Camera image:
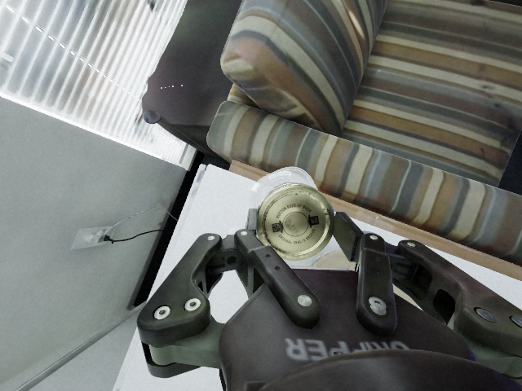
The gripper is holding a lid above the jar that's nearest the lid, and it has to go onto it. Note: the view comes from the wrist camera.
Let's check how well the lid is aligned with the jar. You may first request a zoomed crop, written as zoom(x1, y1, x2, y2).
zoom(230, 100, 410, 280)
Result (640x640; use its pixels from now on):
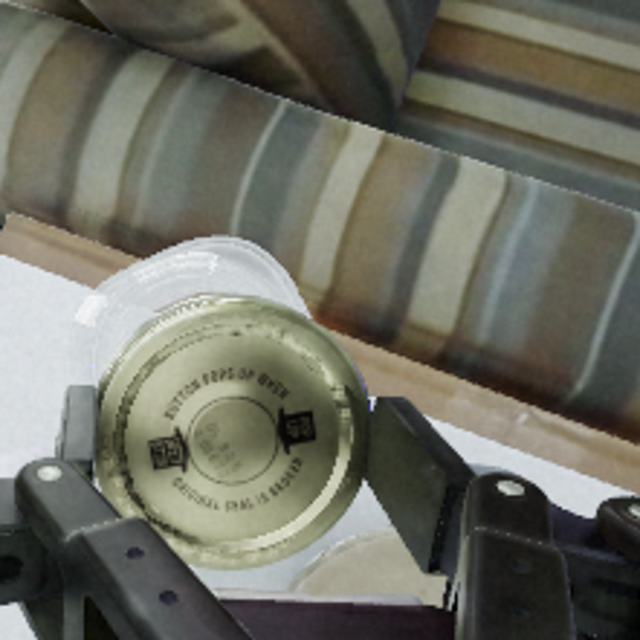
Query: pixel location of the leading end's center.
(225, 428)
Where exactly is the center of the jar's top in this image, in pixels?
(191, 361)
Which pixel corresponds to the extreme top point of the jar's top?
(190, 256)
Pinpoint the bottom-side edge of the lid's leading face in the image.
(221, 554)
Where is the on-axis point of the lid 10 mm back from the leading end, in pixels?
(233, 441)
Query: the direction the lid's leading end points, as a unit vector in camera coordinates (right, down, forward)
[-0.01, -0.18, 0.98]
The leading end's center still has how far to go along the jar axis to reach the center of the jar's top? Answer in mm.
Can't tell exactly from nearly end-on: about 0 to 19 mm. A look from the side would settle it.
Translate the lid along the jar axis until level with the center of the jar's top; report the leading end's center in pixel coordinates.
(225, 425)
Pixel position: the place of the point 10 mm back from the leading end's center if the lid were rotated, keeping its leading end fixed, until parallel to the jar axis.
(225, 430)
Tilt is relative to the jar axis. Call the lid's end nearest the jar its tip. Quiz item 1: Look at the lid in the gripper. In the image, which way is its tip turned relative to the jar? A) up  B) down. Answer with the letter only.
A
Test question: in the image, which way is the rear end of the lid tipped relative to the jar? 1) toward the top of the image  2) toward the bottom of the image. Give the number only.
2
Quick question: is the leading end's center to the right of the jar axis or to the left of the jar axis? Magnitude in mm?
Right, 9 mm
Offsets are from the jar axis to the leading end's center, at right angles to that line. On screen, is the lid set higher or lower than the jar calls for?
lower
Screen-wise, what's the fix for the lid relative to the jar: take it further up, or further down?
Take it further up on the screen.
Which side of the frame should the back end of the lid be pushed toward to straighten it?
Left
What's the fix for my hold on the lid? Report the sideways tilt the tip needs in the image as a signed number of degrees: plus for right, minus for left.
9°
